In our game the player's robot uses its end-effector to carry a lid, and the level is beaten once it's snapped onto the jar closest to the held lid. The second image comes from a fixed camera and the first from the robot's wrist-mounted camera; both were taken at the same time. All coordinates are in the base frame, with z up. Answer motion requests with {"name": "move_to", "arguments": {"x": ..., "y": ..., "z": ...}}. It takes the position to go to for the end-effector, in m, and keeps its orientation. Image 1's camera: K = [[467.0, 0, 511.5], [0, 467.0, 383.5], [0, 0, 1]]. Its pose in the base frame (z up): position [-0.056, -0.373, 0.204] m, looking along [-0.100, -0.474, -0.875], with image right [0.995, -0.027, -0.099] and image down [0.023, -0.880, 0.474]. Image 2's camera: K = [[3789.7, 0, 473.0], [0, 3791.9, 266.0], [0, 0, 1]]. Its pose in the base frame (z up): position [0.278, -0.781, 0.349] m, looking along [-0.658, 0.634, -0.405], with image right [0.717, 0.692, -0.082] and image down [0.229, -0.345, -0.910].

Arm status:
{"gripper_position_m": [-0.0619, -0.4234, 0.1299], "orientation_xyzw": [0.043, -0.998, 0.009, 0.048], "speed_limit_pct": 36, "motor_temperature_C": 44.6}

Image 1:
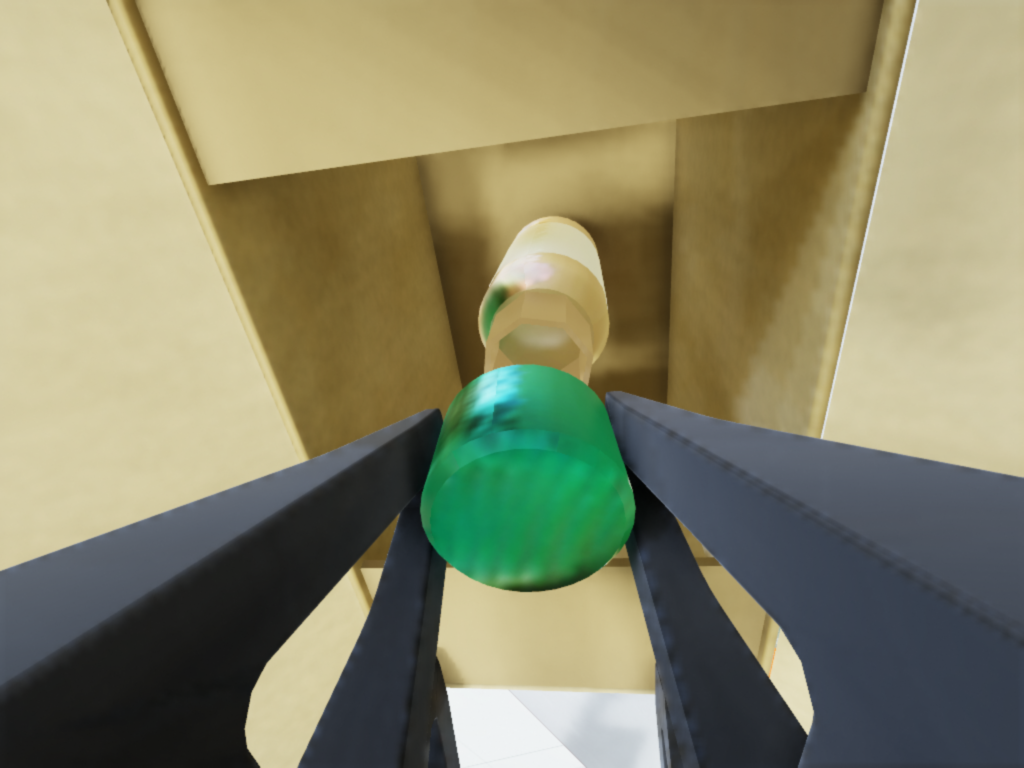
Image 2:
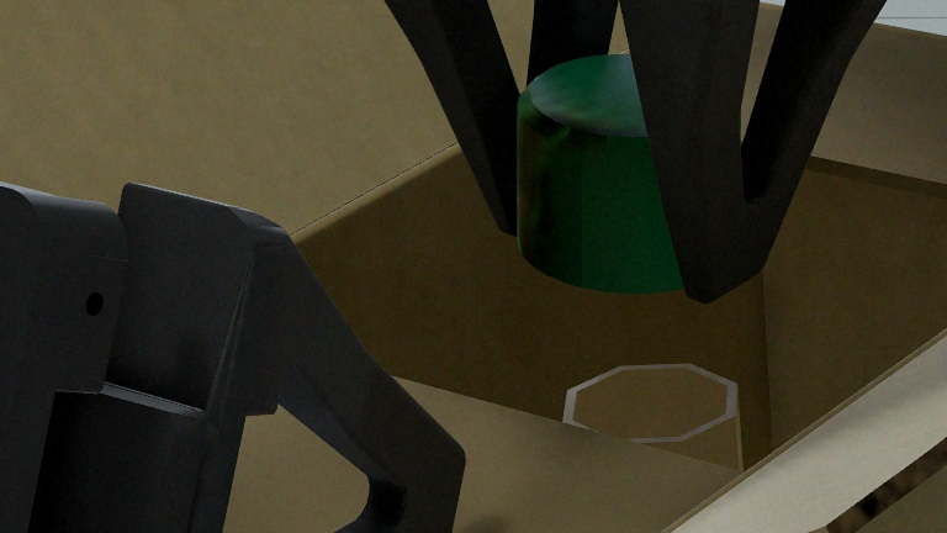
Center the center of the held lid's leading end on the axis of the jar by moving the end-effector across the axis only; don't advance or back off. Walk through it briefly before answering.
Now at [-0.0619, -0.4234, 0.1299]
Move by [0.0005, 0.0019, 0.0000]
x: -0.0619 + 0.0005 = -0.0614
y: -0.4234 + 0.0019 = -0.4215
z: 0.1299 + 0.0000 = 0.1299
Answer: {"name": "move_to", "arguments": {"x": -0.0614, "y": -0.4215, "z": 0.1299}}
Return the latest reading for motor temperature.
44.6 C
